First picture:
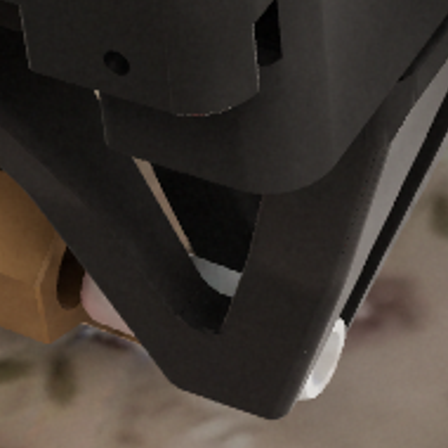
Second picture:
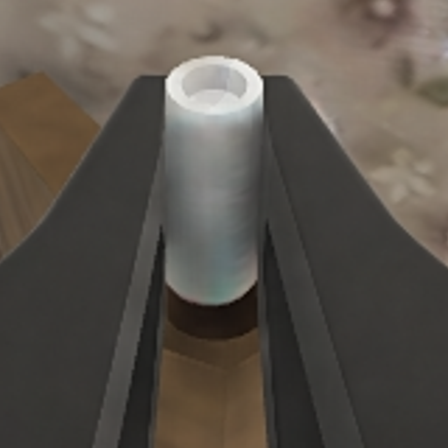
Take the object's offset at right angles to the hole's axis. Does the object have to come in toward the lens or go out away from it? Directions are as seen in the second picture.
in

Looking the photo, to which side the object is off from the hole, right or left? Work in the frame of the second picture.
Left
